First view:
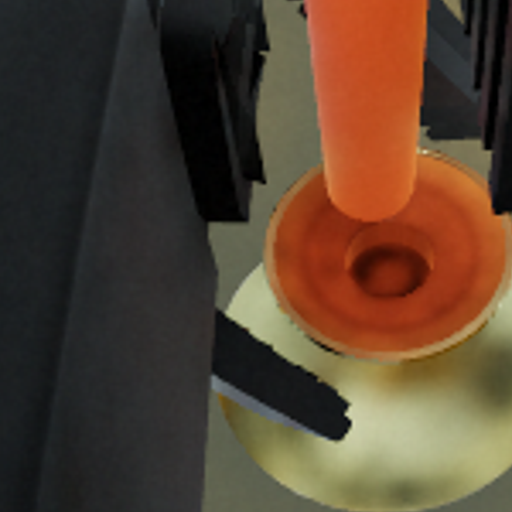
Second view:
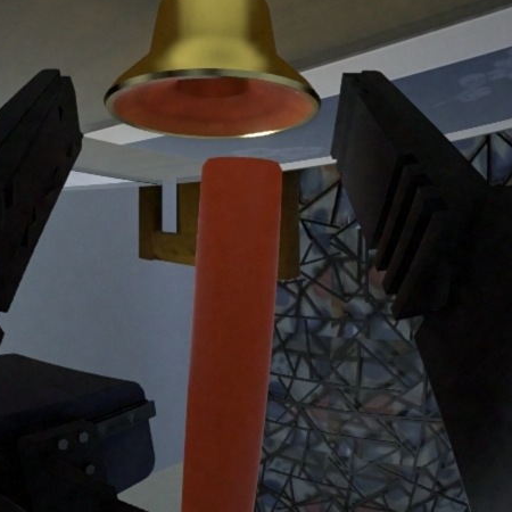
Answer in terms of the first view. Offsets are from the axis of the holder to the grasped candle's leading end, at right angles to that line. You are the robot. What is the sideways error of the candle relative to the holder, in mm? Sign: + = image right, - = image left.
-3 mm
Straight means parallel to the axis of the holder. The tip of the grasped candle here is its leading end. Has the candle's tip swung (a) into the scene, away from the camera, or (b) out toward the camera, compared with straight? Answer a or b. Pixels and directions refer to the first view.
a
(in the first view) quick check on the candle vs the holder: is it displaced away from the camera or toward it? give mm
away from the camera, 6 mm
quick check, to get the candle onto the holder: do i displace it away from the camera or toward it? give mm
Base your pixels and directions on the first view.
toward the camera, 6 mm
